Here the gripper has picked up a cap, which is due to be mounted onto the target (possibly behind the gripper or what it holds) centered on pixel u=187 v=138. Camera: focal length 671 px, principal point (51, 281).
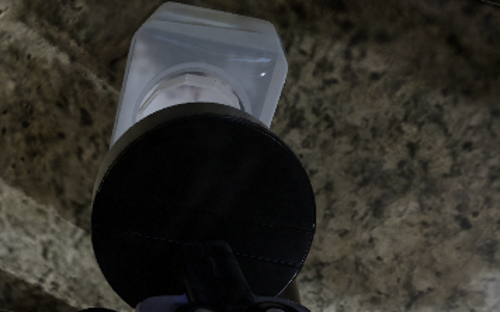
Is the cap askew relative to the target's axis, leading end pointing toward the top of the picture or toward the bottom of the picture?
Down

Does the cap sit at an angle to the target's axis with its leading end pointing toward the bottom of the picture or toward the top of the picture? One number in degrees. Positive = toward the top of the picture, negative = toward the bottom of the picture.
-4.5

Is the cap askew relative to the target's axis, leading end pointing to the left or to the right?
Left

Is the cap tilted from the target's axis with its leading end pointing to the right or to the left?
Left

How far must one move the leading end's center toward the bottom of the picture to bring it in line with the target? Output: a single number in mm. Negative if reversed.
15.9

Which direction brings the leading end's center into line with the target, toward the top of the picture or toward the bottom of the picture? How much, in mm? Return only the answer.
Down, 15.9 mm

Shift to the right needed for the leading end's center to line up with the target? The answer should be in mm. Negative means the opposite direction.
-8.1

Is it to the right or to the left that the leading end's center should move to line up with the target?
Left
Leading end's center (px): (192, 204)
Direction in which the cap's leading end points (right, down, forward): [0.08, -0.40, 0.91]
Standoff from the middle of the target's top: 122.5 mm
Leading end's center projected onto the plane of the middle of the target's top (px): (209, 103)
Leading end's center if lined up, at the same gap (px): (158, 253)
